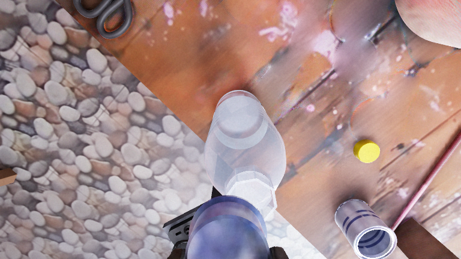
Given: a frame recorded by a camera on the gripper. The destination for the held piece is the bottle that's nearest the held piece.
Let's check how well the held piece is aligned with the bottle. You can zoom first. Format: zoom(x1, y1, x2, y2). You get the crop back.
zoom(140, 99, 300, 259)
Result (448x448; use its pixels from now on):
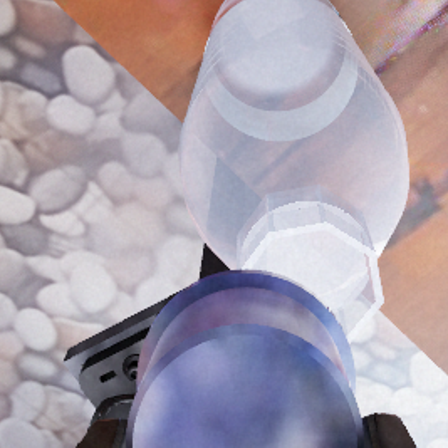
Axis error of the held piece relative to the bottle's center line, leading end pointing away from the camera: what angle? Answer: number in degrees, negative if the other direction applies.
15
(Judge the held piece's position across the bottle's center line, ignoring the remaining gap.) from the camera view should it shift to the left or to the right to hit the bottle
to the right
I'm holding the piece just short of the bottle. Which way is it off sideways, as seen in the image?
Left.
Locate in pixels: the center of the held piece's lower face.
x=246, y=376
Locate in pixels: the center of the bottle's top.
x=310, y=289
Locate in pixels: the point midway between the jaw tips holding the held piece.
x=246, y=443
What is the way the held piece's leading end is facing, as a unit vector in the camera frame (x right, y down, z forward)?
[0.00, -0.02, 1.00]
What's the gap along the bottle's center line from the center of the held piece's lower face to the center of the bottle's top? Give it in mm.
21.6 mm
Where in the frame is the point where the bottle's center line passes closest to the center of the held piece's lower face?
x=321, y=368
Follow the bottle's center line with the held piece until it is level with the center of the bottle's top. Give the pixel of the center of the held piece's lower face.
x=247, y=295
